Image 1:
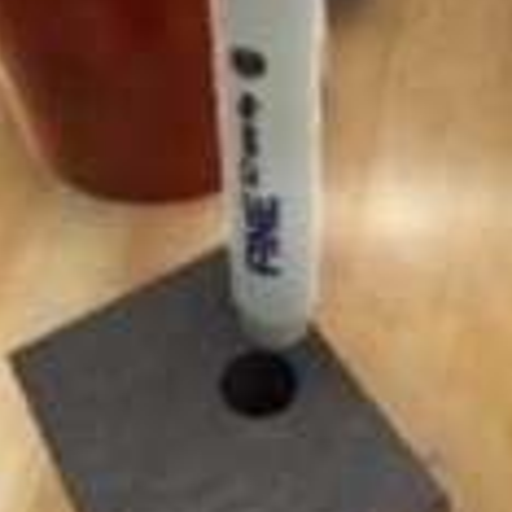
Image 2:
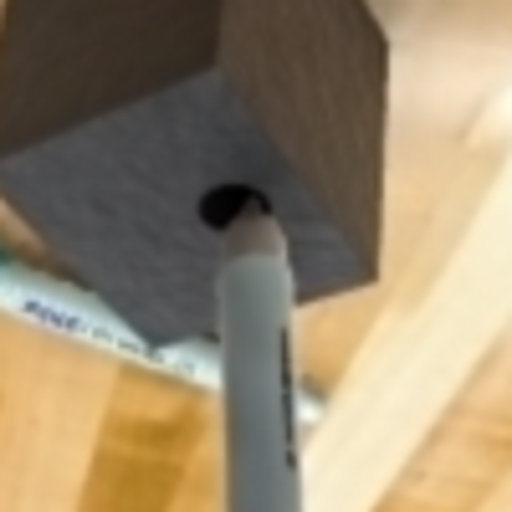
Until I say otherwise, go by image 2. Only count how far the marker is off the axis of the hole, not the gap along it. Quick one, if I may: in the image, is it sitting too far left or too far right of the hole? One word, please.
right

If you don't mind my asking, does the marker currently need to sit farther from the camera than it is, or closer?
farther

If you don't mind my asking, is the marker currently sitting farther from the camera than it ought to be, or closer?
closer

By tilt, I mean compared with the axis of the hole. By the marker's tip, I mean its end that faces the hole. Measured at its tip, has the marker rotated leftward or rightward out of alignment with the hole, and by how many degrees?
Leftward, 6°
